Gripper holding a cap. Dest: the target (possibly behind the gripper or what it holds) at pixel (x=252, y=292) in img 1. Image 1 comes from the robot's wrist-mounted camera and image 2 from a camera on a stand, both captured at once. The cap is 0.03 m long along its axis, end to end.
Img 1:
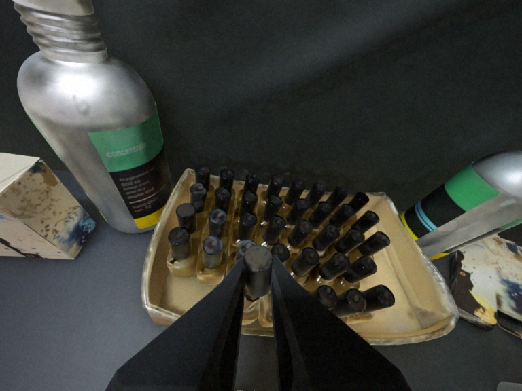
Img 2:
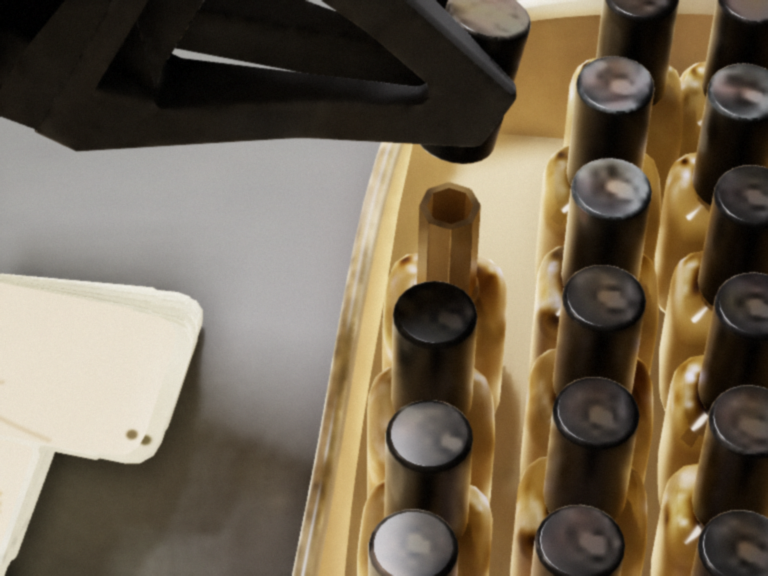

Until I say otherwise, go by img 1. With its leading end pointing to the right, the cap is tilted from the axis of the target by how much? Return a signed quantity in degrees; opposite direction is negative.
12

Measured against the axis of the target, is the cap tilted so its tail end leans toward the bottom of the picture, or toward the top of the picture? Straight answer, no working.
Up

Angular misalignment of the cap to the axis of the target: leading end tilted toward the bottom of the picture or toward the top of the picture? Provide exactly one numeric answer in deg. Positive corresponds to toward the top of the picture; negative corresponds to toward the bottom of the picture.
-10
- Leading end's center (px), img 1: (258, 284)
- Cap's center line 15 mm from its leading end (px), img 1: (258, 271)
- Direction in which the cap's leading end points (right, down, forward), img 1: [0.00, 0.78, 0.63]
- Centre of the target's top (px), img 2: (450, 205)
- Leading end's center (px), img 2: (453, 139)
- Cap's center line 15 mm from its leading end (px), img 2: (471, 76)
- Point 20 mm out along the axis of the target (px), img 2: (453, 138)
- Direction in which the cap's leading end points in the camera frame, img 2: [-0.20, 0.73, 0.65]
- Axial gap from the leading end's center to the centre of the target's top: 2.0 cm
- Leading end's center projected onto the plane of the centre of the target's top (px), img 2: (450, 206)
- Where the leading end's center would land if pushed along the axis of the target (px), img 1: (252, 292)

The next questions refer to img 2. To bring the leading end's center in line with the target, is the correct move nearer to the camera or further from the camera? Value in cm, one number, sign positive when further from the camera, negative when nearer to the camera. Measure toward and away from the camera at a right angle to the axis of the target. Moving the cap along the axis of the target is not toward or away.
0.0
